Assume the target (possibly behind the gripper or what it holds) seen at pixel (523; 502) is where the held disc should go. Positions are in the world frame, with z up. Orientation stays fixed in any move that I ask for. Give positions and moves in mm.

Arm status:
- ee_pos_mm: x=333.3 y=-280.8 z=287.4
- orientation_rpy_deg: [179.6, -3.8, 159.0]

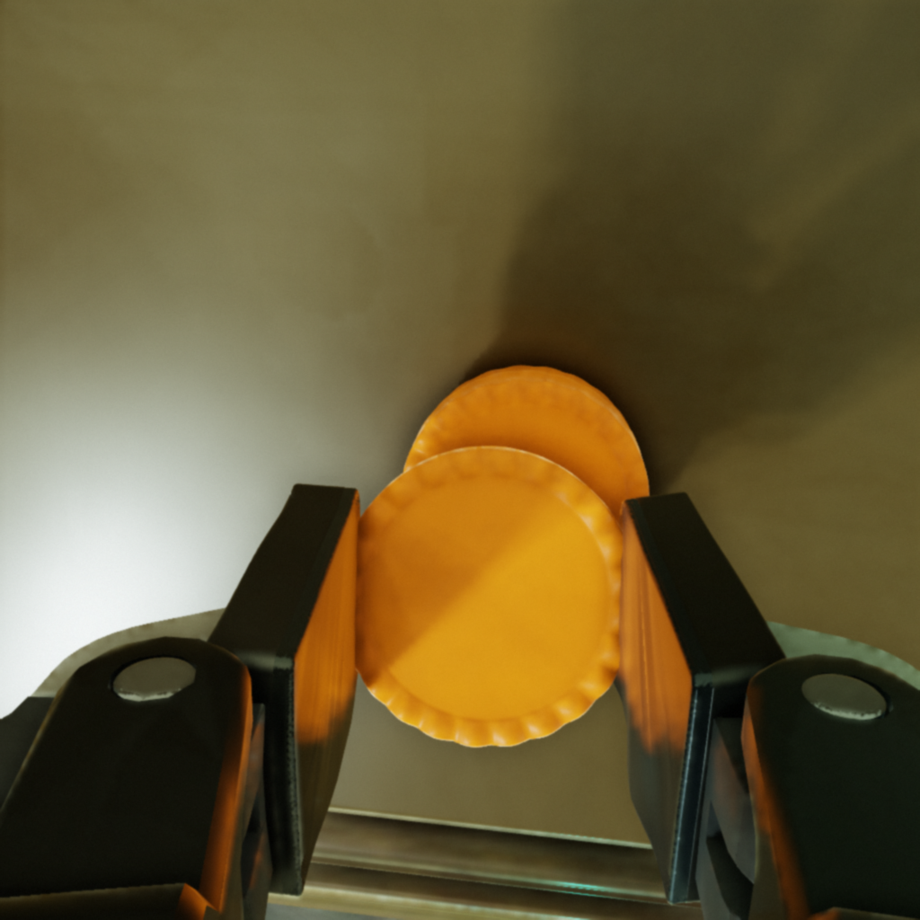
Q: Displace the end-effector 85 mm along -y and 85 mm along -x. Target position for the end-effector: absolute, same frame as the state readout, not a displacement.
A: x=248.3 y=-365.8 z=287.4
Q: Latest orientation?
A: [179.6, -3.8, 159.0]
